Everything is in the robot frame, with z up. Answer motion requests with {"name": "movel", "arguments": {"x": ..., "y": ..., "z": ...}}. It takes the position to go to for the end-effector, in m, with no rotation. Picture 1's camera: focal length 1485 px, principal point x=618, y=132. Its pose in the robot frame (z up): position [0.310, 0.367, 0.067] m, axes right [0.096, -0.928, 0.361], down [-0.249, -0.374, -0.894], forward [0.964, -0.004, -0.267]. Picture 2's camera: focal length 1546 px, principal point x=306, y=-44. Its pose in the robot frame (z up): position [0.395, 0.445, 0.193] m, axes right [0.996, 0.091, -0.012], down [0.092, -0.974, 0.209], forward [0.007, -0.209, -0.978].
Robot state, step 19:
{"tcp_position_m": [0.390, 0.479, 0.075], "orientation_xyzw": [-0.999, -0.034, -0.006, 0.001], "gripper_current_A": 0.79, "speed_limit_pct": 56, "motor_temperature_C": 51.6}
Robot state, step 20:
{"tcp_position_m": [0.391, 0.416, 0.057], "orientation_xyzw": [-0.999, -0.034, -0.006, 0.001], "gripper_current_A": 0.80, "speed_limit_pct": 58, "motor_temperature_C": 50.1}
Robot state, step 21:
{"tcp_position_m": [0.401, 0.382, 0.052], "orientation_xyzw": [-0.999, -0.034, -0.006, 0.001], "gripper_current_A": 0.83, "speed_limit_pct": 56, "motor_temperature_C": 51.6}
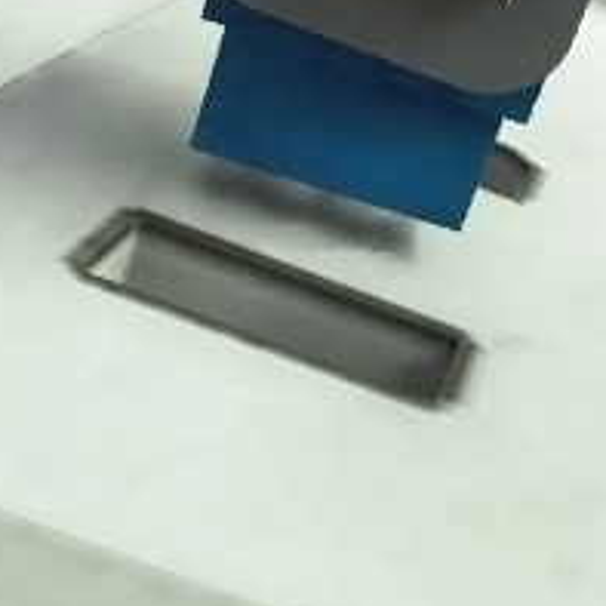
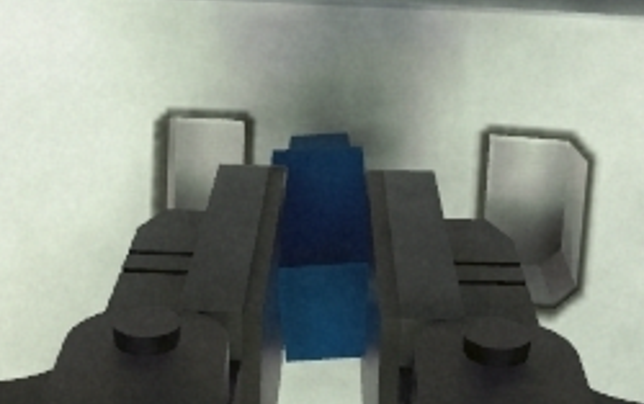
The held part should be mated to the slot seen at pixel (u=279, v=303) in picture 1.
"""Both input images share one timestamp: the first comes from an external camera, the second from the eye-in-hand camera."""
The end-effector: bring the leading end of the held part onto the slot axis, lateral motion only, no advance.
{"name": "movel", "arguments": {"x": 0.387, "y": 0.380, "z": 0.052}}

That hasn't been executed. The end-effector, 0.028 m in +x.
{"name": "movel", "arguments": {"x": 0.429, "y": 0.382, "z": 0.052}}

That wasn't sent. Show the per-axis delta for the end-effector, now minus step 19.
[0.011, -0.097, -0.023]
